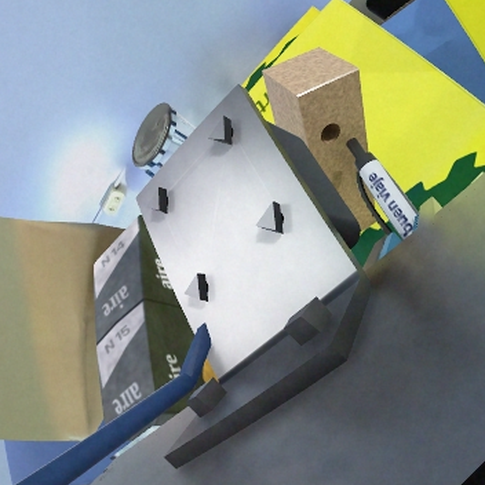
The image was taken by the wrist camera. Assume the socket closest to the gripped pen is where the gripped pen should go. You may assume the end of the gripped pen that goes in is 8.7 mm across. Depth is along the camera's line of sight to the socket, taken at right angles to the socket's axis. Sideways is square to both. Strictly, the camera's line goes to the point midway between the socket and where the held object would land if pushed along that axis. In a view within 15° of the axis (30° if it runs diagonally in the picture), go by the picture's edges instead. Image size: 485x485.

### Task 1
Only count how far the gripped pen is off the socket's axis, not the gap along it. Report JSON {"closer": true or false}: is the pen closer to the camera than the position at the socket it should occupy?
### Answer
{"closer": false}
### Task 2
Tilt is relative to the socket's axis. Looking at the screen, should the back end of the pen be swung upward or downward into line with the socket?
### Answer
upward
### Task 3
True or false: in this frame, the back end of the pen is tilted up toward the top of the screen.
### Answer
False
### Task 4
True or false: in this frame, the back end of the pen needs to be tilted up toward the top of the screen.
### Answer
True
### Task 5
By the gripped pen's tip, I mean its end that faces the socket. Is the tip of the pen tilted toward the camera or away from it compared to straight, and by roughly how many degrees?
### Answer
Toward the camera, 9°
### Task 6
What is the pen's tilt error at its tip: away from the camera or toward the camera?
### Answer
The tip is off by 9° toward the camera.
